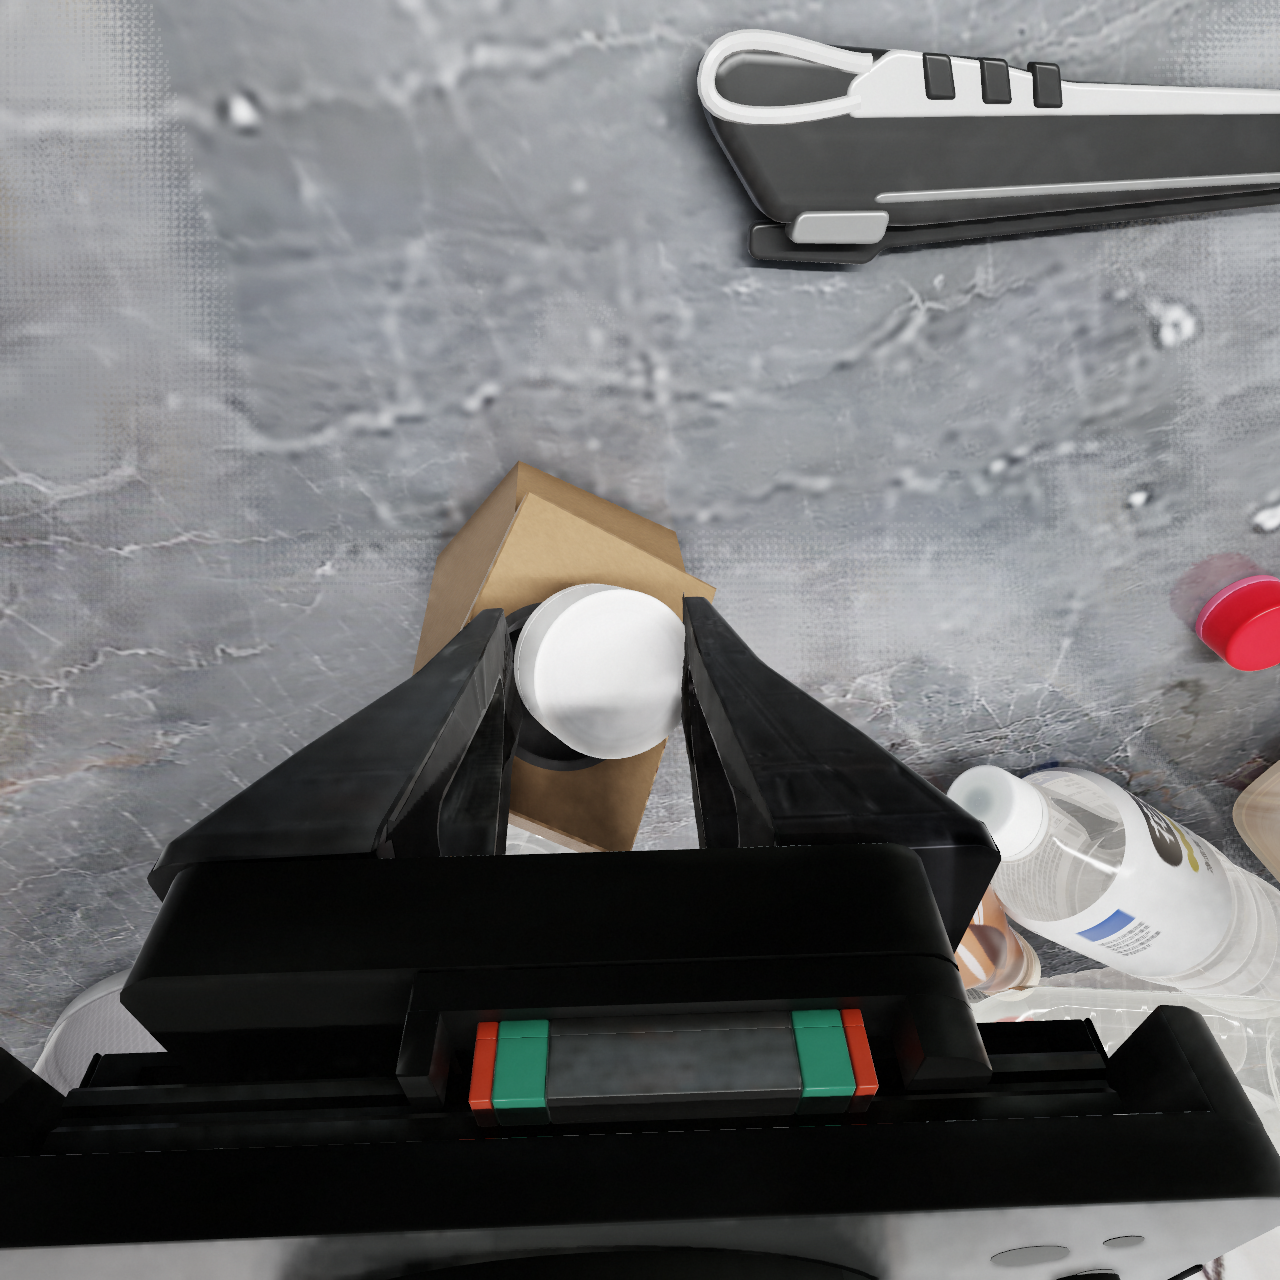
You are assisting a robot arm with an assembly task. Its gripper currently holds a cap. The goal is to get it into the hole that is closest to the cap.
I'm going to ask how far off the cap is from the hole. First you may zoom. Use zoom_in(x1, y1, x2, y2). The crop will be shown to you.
zoom_in(360, 490, 710, 840)
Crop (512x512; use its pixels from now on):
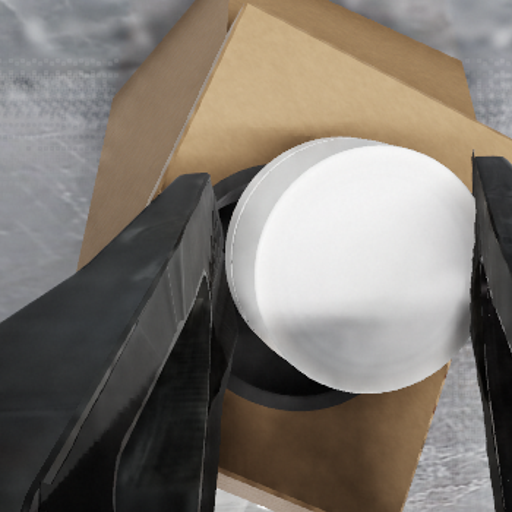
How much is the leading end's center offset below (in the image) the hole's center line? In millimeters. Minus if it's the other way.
0
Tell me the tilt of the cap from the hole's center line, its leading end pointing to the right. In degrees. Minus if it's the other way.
0.4
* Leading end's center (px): (339, 252)
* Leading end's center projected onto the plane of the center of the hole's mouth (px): (296, 286)
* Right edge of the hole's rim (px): (400, 293)
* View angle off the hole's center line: 21.9°
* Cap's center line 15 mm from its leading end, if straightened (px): (378, 220)
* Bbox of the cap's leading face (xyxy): [224, 137, 446, 364]
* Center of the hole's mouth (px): (295, 283)
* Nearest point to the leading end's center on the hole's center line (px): (337, 249)
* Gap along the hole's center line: 19 mm
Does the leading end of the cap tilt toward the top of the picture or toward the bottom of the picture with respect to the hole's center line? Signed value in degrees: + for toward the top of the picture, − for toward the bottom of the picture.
23.1
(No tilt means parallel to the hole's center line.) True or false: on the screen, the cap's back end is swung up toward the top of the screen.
False
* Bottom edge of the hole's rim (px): (292, 396)
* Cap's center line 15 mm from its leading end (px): (374, 268)
